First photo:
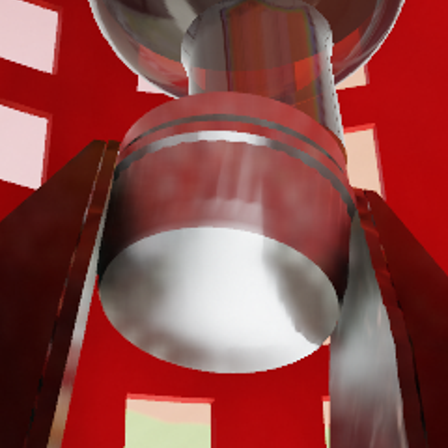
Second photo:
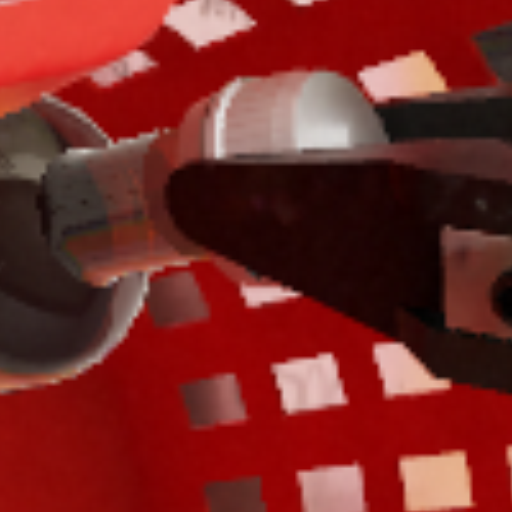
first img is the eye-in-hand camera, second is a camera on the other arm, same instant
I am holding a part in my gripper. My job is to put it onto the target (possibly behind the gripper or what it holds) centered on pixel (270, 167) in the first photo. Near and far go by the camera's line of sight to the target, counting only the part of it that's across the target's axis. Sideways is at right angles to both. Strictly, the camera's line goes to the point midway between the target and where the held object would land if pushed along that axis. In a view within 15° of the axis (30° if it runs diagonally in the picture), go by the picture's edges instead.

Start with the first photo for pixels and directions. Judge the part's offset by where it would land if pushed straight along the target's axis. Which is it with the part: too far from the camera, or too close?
Too close to the camera, 2.6 mm.

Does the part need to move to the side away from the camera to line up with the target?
Yes

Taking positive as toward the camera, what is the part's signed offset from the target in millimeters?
+2.6 mm

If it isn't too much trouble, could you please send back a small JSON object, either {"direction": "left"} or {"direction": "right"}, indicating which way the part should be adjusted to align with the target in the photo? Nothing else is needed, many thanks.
{"direction": "right"}

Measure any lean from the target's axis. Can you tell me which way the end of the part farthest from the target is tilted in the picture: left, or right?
Left

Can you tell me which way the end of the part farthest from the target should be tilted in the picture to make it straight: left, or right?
Right

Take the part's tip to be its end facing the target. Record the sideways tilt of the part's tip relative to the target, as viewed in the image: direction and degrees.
Right, 8°

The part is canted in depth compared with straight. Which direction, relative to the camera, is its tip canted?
Away from the camera

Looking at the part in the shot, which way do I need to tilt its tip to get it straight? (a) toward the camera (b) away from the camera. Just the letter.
a
